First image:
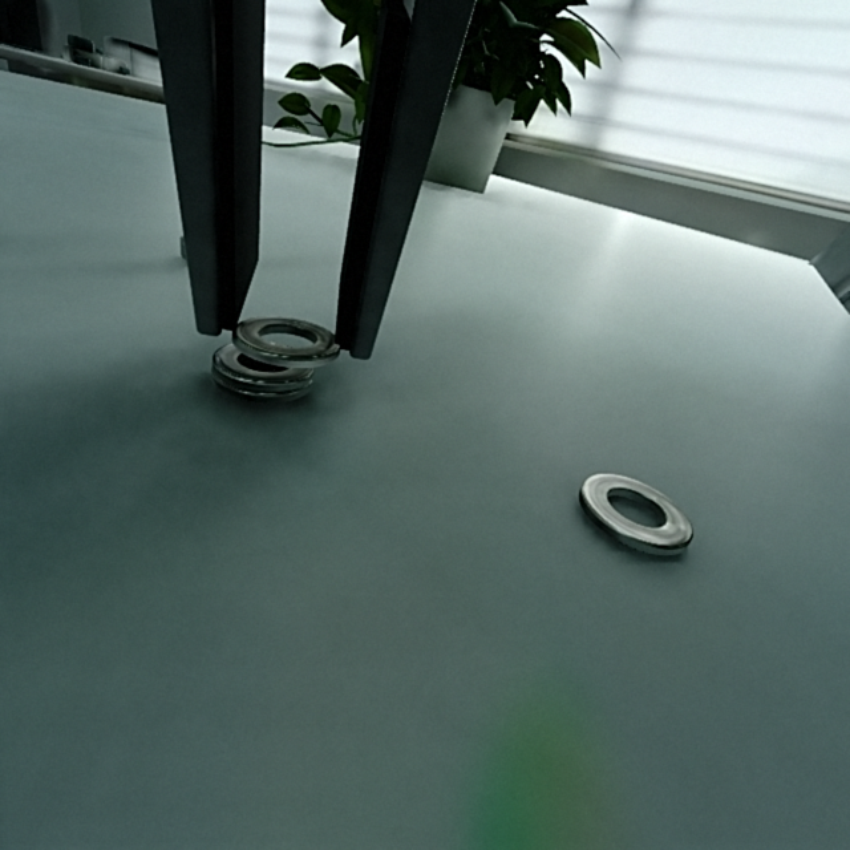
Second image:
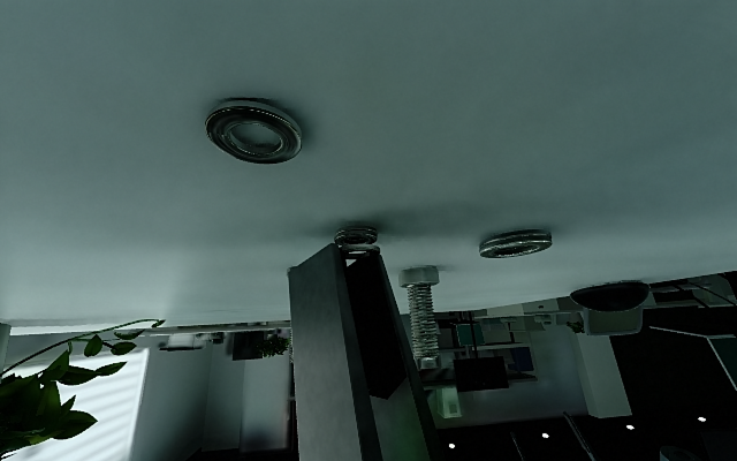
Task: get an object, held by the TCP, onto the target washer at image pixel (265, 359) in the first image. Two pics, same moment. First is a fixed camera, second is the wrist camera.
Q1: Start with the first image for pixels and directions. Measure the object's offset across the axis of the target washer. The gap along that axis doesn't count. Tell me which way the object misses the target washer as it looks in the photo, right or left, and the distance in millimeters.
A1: Right, 4 millimeters

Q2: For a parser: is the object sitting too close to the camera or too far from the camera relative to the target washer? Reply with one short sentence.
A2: It is too close to the camera.

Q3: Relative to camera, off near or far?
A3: Near
